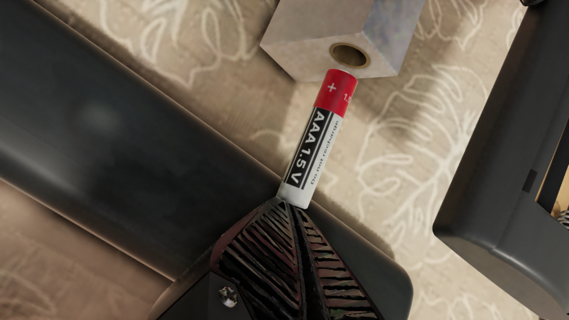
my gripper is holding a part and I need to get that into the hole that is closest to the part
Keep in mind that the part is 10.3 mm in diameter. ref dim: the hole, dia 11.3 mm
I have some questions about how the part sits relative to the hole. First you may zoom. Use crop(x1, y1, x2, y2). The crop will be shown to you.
crop(230, 20, 410, 200)
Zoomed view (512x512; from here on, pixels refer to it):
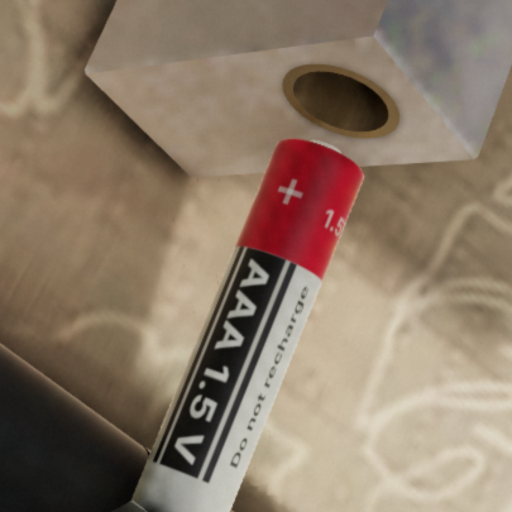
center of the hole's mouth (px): [340, 102]
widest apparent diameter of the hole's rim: 100 px
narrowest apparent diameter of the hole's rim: 51 px
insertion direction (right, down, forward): [0.37, -0.88, 0.32]
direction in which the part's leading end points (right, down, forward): [0.38, -0.92, 0.08]
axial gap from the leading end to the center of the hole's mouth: 8 mm
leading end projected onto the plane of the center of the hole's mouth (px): [349, 87]
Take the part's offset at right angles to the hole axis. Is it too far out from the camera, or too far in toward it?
Too far in toward the camera, 4 mm.
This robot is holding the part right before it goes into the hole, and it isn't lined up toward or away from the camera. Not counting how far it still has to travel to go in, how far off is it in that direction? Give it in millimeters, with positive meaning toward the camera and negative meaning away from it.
+4 mm
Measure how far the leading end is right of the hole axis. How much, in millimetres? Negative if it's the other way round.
0
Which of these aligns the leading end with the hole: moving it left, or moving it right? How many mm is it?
0 mm
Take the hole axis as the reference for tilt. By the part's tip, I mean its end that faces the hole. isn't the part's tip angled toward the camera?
yes
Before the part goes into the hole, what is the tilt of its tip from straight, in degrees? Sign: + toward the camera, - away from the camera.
+13.9°
